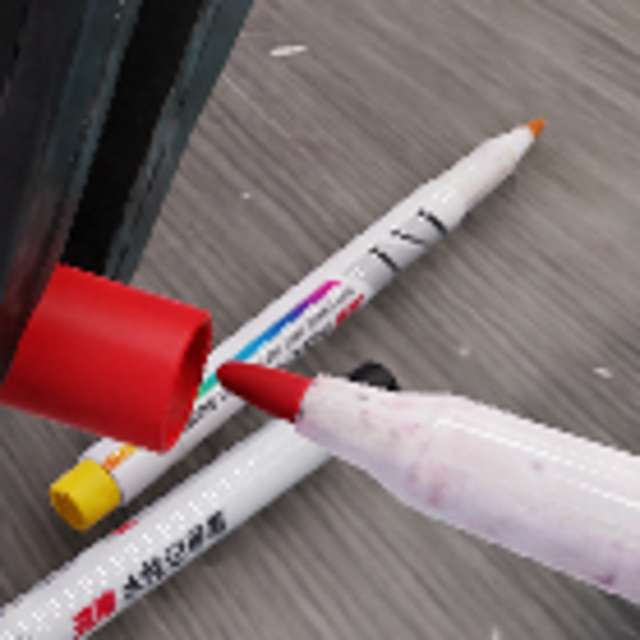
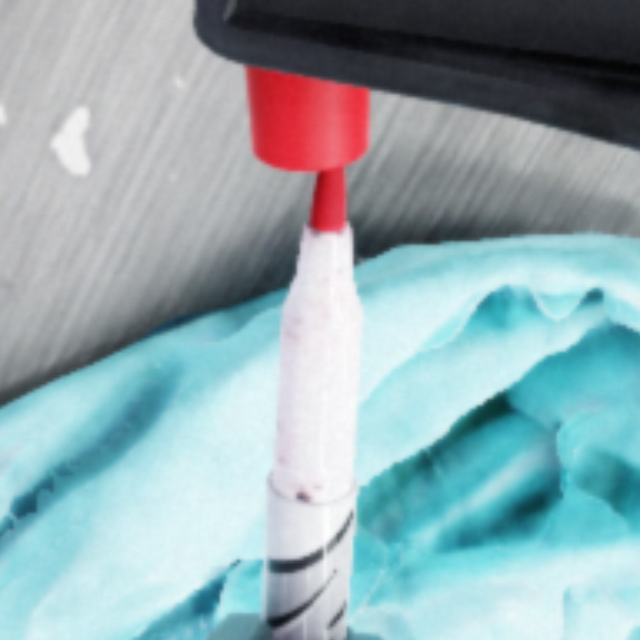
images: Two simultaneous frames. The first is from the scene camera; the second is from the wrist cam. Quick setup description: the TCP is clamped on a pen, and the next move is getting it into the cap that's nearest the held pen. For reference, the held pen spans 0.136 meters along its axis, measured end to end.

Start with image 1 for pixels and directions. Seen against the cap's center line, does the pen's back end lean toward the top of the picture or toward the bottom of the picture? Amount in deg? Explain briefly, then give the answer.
Leading end at (217, 369)
20 mm back along its center line: (490, 473)
If it were straight, that would be at (495, 456)
The difference has a component of 18.5 px toward the bottom of the picture
At about 15.02 px/mm, that's 18.5 / 15.02 = 1.2 mm
Its back end leans asin(1.2 / 20) = 3° that way, so its leading end points toward the top of the picture
Answer: 3° down
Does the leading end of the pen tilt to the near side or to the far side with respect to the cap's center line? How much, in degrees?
8° to the far side
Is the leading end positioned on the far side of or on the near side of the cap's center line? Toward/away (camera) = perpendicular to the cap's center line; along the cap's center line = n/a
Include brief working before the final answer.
Image 1: leading end at (217, 369), cap at (188, 384)
Image 2: leading end at (332, 153), cap at (310, 147)
Let g be the gap along the axis, d the offset away from image 1's camera, and s the offset downward in image 1
s ≈ -1.7 mm
In image 1 it looks 1.7 mm out along the axis: 0.98 g + 0.18 d = 1.7
In image 2 it looks 0.6 mm out along the axis: 0.91 g - 0.4 d - 0.08 s = 0.6
Solving: g = 1.4 mm, d = 2.0 mm
Answer: far side
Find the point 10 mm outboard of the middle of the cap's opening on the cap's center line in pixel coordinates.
(324, 428)
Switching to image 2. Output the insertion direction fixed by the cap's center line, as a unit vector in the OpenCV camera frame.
[-0.04, -0.78, -0.62]
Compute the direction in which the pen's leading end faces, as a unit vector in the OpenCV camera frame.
[0.05, -0.85, -0.52]
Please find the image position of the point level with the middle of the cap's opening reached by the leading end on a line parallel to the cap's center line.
(331, 139)
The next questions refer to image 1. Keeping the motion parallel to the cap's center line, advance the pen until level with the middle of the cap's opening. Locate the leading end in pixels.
(199, 364)
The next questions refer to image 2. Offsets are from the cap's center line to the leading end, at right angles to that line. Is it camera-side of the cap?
No.
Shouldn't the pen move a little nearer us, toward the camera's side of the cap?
Yes
